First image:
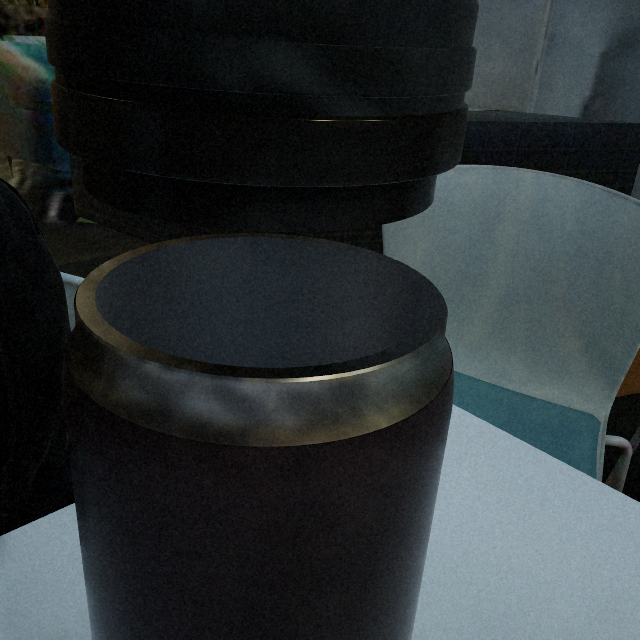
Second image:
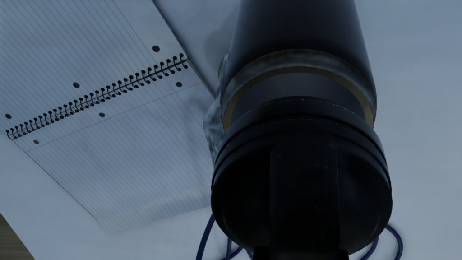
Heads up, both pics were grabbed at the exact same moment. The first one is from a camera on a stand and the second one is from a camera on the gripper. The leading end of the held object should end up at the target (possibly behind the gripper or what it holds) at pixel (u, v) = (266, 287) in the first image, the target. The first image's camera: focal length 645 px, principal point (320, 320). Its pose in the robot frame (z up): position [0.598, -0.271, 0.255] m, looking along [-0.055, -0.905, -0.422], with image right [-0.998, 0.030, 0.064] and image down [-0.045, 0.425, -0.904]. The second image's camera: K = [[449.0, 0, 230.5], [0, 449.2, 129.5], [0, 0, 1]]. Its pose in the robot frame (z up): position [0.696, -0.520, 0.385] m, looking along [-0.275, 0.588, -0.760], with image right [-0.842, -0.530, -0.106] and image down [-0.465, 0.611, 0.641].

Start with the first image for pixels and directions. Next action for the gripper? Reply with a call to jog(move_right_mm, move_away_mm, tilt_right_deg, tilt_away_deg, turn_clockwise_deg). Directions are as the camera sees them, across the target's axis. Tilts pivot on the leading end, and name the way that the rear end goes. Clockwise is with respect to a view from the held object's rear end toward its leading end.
jog(1.2, -2.7, 0, 0, 0)
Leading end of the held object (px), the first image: (263, 180)
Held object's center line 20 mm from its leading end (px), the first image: (266, 76)
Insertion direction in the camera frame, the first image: [-0.06, 0.90, 0.42]
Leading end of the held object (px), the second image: (298, 154)
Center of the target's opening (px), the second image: (296, 129)
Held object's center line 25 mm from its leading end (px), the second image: (298, 193)
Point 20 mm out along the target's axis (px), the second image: (297, 155)
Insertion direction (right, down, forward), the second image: [0.11, -0.64, 0.76]
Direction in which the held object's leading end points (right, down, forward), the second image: [0.11, -0.64, 0.76]
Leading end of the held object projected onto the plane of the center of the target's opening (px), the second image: (297, 125)
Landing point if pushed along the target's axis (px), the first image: (260, 283)
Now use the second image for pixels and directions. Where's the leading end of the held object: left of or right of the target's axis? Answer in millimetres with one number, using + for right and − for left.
0.6
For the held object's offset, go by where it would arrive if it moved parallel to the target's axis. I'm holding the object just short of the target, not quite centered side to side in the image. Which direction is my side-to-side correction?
Leftward.
